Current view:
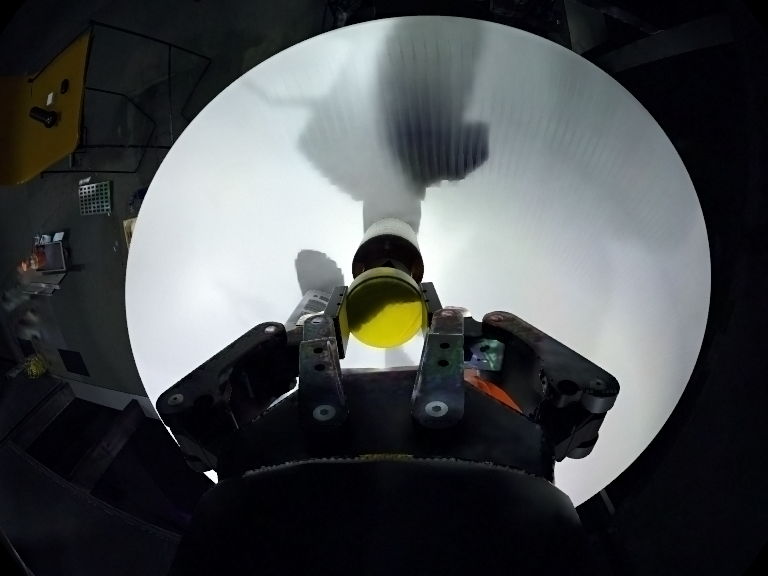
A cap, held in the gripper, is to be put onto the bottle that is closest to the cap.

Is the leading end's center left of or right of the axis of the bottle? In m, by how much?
Left, 0.0004 m
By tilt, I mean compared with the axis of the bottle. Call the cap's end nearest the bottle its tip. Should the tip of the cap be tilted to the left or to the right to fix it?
The tip should be tilted to the right.
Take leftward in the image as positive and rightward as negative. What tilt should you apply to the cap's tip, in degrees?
-4°
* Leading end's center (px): x=383, y=302
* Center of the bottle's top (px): x=386, y=283
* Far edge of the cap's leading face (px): x=380, y=333
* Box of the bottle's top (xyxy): [360, 258, 412, 306]
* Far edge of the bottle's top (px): x=384, y=306
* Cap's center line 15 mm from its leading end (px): x=384, y=317
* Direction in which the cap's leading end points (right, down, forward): [-0.02, -0.46, 0.89]
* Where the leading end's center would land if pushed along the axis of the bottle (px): x=385, y=283
